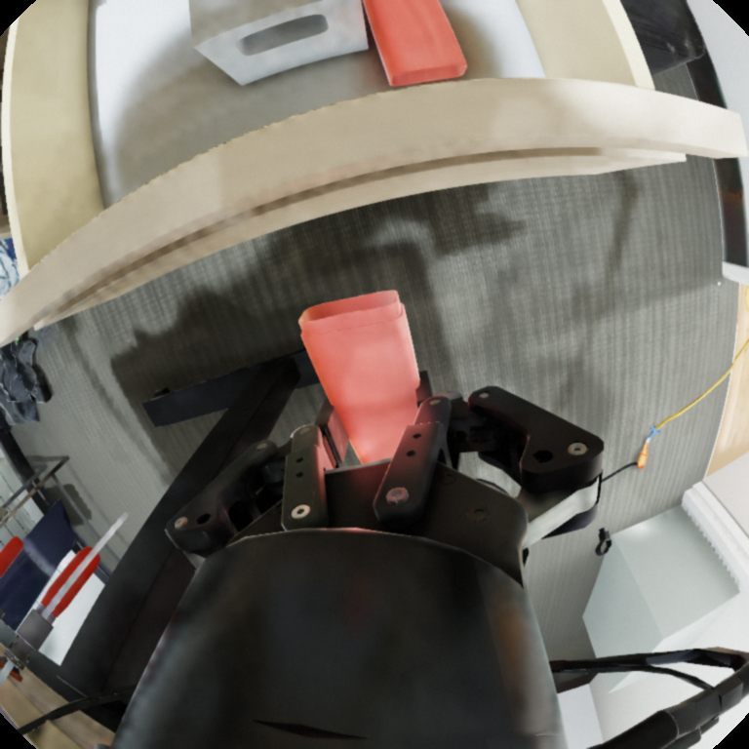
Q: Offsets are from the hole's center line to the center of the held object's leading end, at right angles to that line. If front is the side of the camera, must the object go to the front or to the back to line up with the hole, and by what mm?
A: To the back, 24.9 mm.
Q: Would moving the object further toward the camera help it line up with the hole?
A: No
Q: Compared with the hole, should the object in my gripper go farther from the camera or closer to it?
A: It should go farther from the camera.
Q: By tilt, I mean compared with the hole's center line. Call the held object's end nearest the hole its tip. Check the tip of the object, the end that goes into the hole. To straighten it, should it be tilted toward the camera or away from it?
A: Away from it
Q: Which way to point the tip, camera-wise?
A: Away from the camera.
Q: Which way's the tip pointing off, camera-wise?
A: Toward the camera.
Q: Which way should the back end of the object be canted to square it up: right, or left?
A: It should be canted left.
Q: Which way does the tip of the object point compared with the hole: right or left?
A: Left
